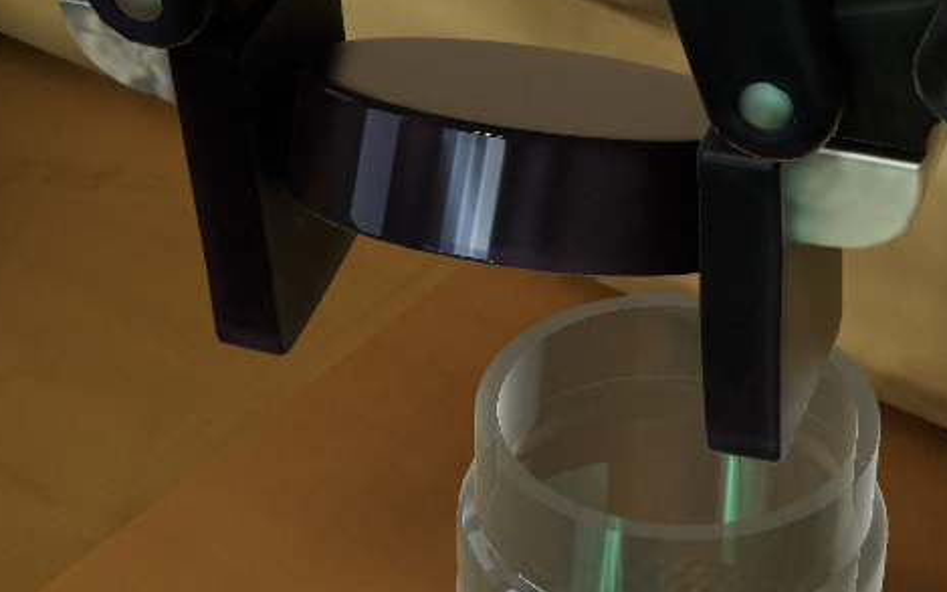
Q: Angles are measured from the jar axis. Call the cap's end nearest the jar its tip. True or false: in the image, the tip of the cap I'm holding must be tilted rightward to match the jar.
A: True

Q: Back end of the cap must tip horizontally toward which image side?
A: Left

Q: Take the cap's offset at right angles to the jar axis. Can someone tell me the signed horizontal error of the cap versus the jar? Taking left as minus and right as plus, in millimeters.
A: -15.0 mm

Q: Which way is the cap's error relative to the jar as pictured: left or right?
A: Left

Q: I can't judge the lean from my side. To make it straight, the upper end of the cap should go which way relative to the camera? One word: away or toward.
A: toward

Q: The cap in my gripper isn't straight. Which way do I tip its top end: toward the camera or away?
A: Toward the camera.

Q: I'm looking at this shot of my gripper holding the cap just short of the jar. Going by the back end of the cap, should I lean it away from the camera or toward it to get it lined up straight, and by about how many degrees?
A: Toward the camera, 21°

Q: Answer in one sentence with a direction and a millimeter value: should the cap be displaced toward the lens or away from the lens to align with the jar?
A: It should be displaced 6.2 mm toward the lens.
